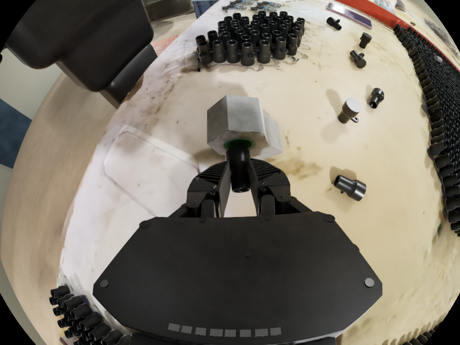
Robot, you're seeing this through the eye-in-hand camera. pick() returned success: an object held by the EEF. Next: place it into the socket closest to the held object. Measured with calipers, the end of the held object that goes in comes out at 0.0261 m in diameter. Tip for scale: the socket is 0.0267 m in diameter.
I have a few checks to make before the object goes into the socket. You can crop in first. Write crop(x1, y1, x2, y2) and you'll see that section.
crop(180, 120, 280, 220)
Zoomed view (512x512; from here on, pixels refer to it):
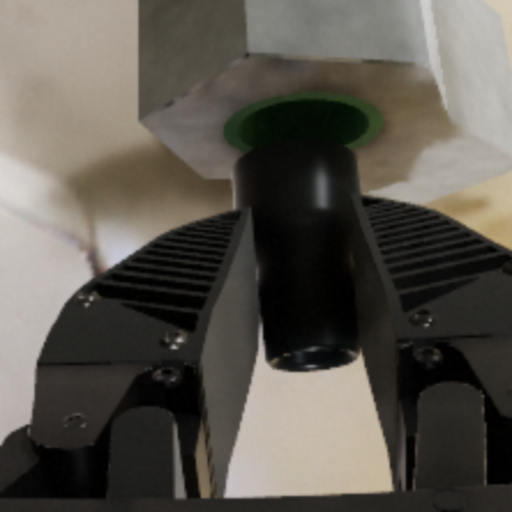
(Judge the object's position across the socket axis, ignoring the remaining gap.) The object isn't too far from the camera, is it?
Yes, it is.
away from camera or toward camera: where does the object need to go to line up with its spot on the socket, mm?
toward camera, 5.9 mm
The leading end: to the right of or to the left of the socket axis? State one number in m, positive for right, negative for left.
-0.0023
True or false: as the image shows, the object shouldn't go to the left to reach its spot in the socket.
True
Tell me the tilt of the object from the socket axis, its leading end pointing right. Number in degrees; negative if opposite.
-1.4
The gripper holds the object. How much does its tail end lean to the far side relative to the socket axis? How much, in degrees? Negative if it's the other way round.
-3.9
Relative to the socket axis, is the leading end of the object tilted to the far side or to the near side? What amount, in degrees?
3.9° to the far side
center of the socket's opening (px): (303, 128)
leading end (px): (295, 168)
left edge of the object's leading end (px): (231, 174)
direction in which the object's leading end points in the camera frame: [-0.07, -0.94, 0.34]
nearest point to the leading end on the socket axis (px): (305, 156)
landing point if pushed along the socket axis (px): (293, 141)
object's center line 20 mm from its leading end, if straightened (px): (301, 260)
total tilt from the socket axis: 4.2°
